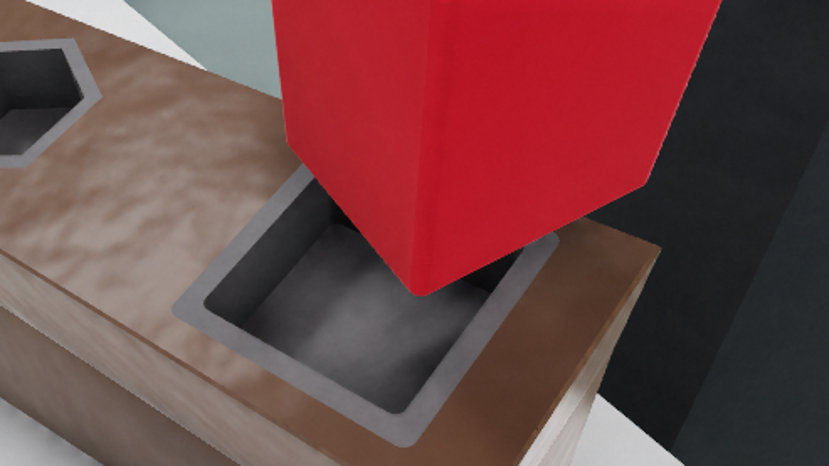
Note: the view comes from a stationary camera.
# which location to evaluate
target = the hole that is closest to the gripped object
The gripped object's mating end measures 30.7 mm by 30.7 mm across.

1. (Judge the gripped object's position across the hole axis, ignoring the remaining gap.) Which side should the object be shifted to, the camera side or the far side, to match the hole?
The camera side, 7 mm.
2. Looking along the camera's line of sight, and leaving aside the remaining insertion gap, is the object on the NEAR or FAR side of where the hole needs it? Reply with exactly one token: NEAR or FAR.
FAR
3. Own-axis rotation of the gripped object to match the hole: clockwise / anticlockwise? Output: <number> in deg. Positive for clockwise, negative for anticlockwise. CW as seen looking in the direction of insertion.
-25
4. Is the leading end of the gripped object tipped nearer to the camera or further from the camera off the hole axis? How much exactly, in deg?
0 degrees
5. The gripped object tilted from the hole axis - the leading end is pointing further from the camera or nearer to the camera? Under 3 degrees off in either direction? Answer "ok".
ok
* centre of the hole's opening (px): (360, 274)
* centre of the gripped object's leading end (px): (454, 159)
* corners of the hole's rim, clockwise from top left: (329, 160), (528, 243), (399, 418), (199, 305)
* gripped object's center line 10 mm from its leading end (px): (462, 93)
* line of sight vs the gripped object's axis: 46 degrees
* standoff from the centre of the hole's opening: 14 mm
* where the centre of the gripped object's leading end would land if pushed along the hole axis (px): (445, 234)
